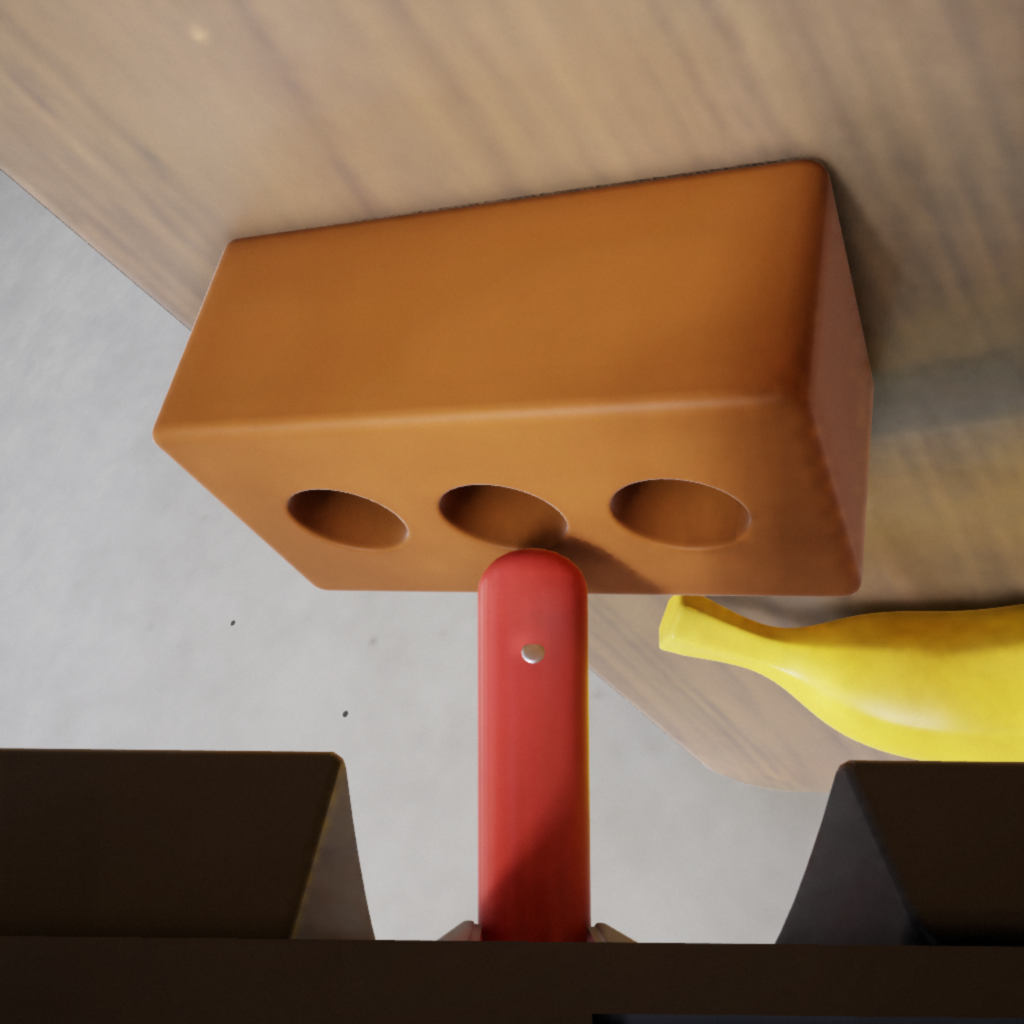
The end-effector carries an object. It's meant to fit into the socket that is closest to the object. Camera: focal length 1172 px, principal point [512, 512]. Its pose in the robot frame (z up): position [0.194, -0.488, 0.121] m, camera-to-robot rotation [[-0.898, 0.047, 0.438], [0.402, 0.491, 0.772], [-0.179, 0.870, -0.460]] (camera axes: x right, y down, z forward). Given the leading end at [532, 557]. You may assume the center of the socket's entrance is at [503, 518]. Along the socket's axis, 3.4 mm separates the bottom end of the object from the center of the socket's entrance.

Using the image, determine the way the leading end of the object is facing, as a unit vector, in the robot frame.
[0.16, -0.06, -0.98]
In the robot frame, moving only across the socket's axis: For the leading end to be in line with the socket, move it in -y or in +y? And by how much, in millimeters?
-y, 6.6 mm
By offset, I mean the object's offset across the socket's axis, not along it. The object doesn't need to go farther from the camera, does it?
No, it doesn't.
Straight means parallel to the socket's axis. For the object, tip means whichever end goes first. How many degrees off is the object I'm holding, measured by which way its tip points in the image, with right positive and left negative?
-10°
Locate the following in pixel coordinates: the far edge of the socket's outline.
[498, 546]
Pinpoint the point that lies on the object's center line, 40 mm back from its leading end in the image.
[533, 816]
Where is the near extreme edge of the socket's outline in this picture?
[508, 487]
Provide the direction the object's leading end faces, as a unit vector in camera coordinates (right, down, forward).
[0.00, -0.88, 0.48]
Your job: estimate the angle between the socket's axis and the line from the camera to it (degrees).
63°
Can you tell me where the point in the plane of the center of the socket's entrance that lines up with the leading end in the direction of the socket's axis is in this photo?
[536, 538]
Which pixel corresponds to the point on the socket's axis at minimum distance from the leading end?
[498, 538]
